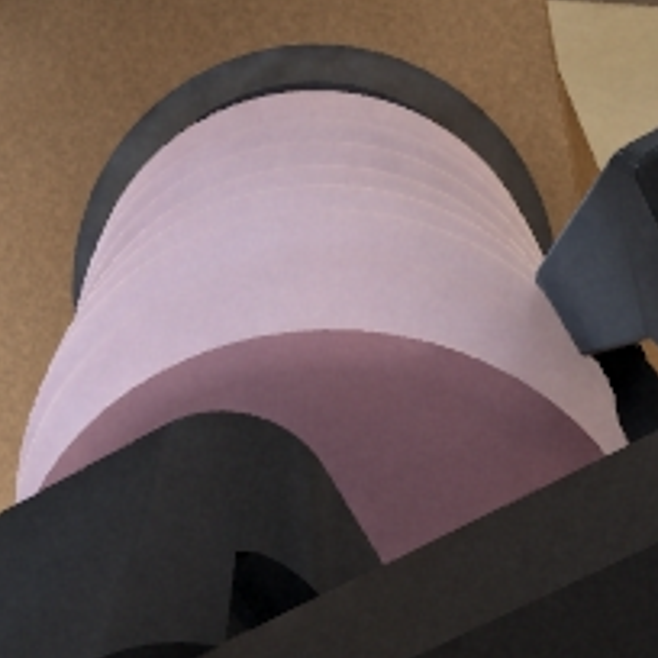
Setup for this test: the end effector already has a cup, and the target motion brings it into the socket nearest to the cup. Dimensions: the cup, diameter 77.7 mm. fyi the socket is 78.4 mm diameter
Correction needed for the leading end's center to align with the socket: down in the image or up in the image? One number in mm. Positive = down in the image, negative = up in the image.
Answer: -8

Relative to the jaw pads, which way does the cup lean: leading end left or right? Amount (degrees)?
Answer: Right, 1 deg

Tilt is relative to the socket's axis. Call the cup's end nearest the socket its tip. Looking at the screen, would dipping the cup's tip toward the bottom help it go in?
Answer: Yes

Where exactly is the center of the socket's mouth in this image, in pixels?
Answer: (312, 284)

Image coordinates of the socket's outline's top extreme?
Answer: (312, 81)

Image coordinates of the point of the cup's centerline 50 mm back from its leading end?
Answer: (311, 433)

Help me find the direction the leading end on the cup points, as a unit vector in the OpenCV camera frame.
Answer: [0.04, -0.36, 0.93]

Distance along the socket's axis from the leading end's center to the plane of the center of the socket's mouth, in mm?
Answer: Hard to tell when looking along the axis: probably 4 to 28 mm. A look from the side would settle it.

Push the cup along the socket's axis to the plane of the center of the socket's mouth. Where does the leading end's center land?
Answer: (314, 328)
